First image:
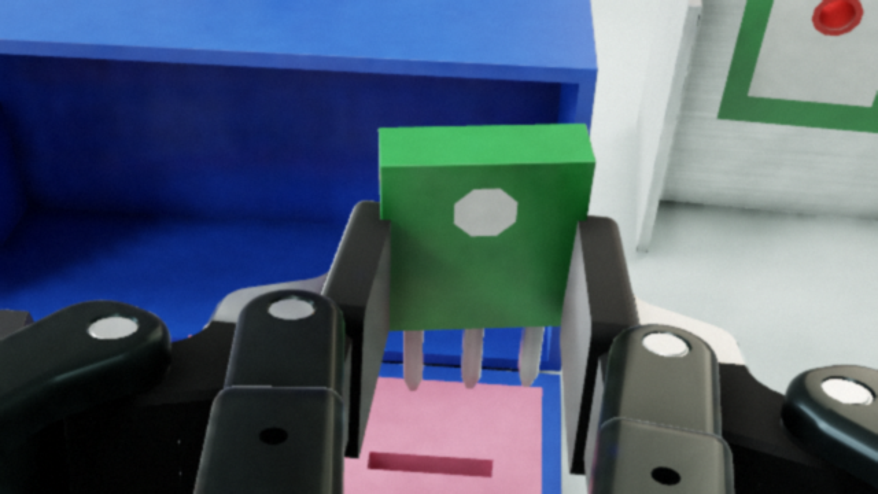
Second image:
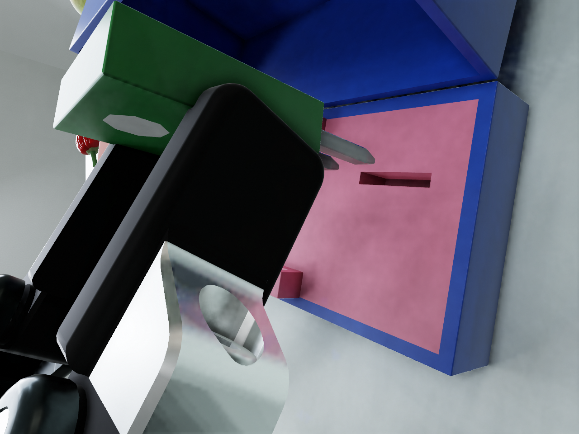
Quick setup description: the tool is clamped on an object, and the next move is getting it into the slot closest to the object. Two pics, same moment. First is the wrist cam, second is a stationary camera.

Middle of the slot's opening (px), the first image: [430, 464]
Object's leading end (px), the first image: [469, 387]
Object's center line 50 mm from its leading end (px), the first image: [484, 165]
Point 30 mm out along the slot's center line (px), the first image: [430, 373]
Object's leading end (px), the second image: [337, 167]
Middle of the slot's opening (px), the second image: [392, 178]
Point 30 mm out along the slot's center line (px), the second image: [317, 157]
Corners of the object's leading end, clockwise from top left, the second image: [305, 169], [376, 156], [375, 165], [305, 176]
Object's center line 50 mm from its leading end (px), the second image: [107, 87]
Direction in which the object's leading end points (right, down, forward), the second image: [0.76, 0.16, 0.64]
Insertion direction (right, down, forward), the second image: [0.77, 0.11, 0.63]
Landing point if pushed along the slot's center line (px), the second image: [411, 187]
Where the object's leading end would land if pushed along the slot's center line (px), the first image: [465, 477]

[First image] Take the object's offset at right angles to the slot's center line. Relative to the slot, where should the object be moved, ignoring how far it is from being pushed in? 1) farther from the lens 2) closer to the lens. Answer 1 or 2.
1

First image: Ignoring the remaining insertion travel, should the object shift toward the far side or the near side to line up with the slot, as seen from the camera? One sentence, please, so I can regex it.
It should shift toward the far side.

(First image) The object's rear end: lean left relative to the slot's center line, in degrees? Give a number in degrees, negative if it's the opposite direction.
-1

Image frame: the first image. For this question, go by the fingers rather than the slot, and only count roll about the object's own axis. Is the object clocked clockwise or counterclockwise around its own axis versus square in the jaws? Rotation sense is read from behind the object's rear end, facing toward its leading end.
Counterclockwise

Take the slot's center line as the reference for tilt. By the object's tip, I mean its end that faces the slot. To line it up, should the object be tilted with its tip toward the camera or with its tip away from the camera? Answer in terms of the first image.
Tilt it 3° with its tip away from the camera.

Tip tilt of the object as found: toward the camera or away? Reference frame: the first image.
As found, the tip is tilted 3° toward the camera.

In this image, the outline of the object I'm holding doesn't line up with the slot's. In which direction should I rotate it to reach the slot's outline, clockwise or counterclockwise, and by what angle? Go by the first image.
Clockwise, 8°.

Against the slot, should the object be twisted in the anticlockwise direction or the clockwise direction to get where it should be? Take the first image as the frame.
clockwise

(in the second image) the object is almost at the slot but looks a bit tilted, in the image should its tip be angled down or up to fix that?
its tip should be angled up.

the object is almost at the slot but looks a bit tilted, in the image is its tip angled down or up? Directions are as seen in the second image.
its tip is angled down.
